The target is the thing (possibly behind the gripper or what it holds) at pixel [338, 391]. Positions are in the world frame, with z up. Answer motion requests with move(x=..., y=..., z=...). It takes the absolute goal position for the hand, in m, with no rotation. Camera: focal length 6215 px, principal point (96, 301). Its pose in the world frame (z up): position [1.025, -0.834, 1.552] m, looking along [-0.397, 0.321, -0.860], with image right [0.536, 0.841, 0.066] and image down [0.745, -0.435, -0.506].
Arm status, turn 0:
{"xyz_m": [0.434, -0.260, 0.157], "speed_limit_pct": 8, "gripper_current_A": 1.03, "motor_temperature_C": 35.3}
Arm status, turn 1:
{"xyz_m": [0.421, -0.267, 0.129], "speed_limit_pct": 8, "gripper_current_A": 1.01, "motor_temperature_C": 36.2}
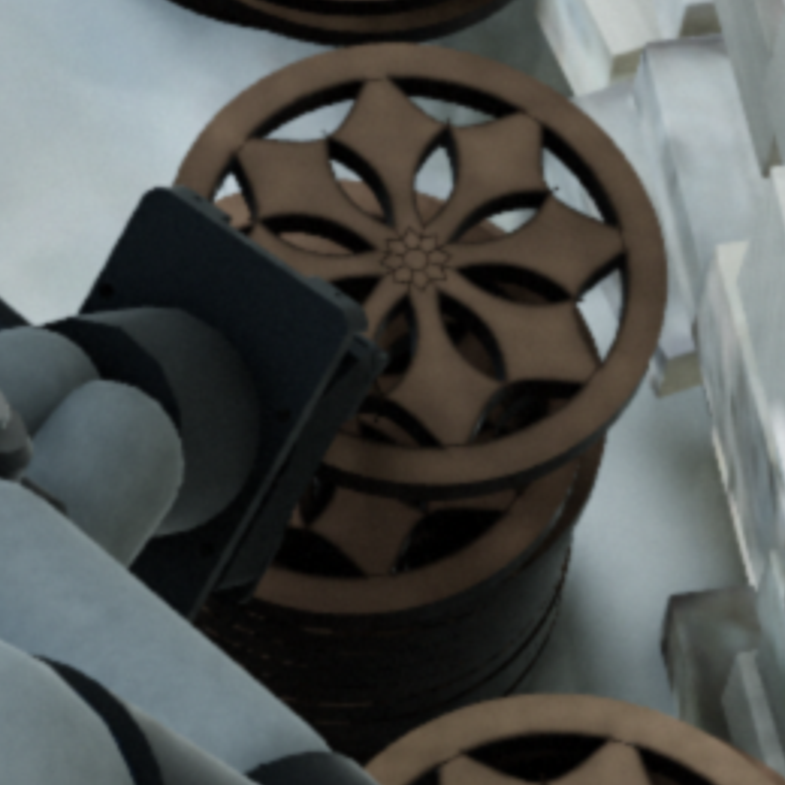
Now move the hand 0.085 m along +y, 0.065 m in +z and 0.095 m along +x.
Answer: move(x=0.516, y=-0.182, z=0.194)

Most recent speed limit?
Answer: 8%

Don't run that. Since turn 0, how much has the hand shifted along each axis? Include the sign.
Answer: [-0.013, -0.007, -0.028]

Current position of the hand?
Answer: [0.421, -0.267, 0.129]

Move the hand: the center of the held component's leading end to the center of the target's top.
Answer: move(x=0.425, y=-0.289, z=0.093)
